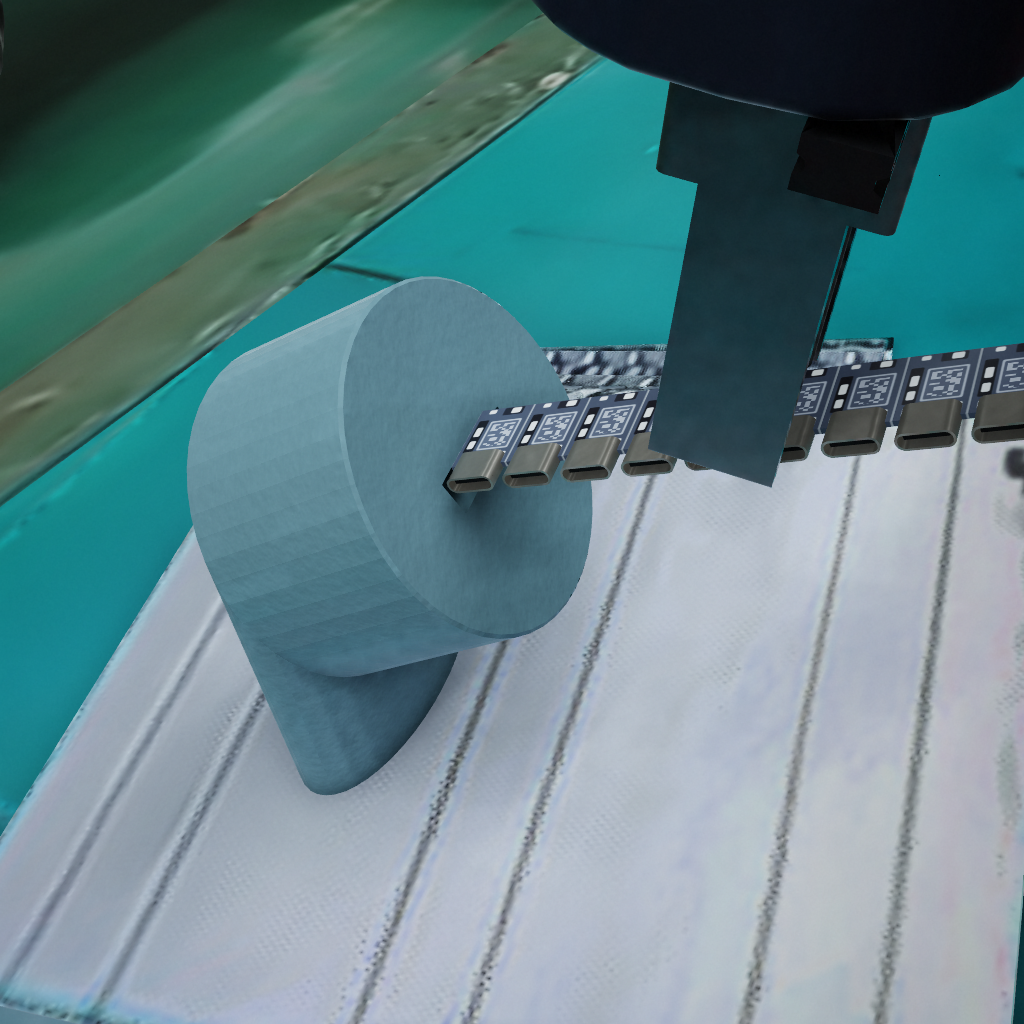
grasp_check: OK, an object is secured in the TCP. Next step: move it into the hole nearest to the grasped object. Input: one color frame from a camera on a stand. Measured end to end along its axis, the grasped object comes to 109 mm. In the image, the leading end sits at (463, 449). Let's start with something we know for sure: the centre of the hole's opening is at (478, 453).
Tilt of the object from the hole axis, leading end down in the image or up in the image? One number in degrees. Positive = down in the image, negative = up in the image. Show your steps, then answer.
Leading end at (463, 449)
50 mm back along its center line: (733, 416)
If it were straight, that would be at (704, 364)
The difference has a component of 59.6 px down in the image
At about 6.52 px/mm, that's 59.6 / 6.52 = 9.1 mm
Its rear end leans asin(9.1 / 50) = 10° that way, so its leading end points up in the image
Answer: -10

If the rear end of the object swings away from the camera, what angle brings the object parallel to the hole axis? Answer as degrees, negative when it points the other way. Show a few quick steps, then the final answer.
If it were straight, the object would be seen about 51° from end-on
It's seen about 58° from end-on
Its rear end leans 58 - 51 = 7° away from the camera, so its leading end points towards the camera
Answer: -7

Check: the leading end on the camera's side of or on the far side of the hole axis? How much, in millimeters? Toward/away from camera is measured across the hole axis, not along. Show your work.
Leading end at (463, 449), hole at (478, 453)
Gap along the axis ≈ 1.9 mm
Pushed straight in, it lands at (455, 452)
Its miss has a component of 21.1 px towards the camera
Scale that way ≈ 3.64 px/mm
Offset = 21.1 / 3.64 = 5.8 mm
Answer: camera's side, 5.8 mm
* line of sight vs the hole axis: 51°
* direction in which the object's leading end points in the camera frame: [-0.85, 0.08, 0.51]
